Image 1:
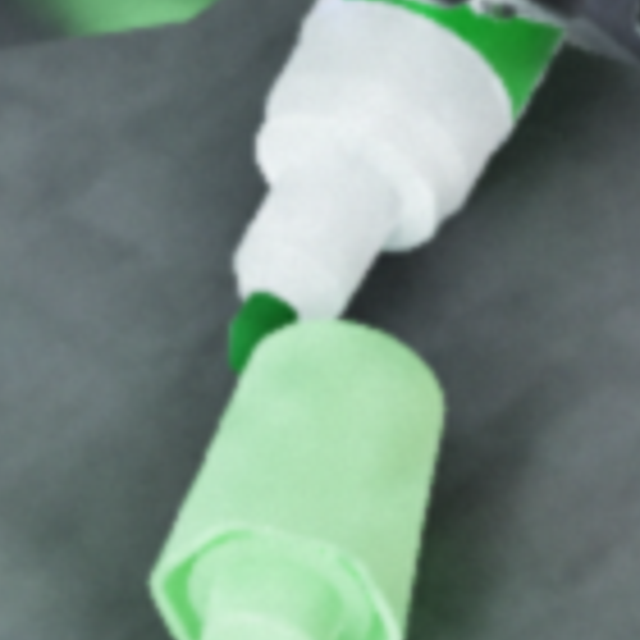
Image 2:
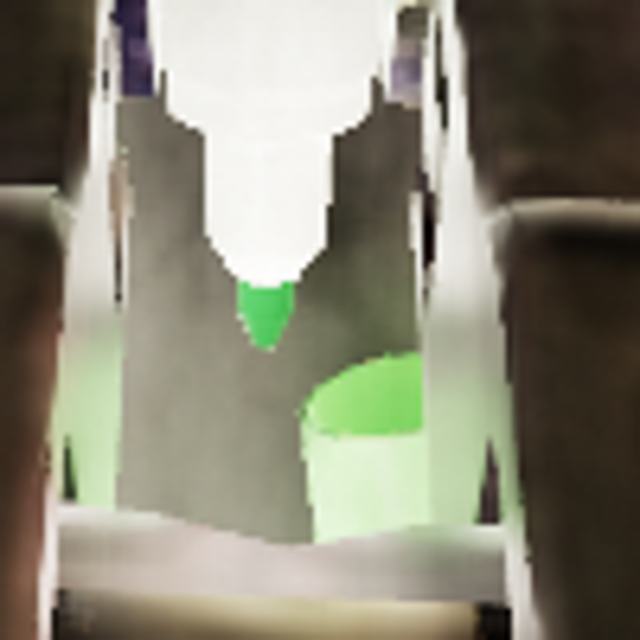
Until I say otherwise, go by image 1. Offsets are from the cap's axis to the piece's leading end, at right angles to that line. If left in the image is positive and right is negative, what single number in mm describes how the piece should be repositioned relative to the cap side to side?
-8.1 mm
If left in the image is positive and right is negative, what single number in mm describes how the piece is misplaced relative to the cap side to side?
+8.1 mm
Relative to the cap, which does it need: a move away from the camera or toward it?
toward
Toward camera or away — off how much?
5.7 mm away from the camera.
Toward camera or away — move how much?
5.7 mm toward the camera.
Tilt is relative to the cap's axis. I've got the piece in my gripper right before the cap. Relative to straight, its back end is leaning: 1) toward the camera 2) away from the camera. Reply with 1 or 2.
1
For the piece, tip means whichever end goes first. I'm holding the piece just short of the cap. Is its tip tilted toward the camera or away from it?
Away from the camera.
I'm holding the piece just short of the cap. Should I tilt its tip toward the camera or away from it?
Toward the camera.
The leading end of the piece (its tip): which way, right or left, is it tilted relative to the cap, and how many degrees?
Left, 10°
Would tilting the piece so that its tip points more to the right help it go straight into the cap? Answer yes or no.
yes
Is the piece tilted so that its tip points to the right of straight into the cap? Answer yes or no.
no
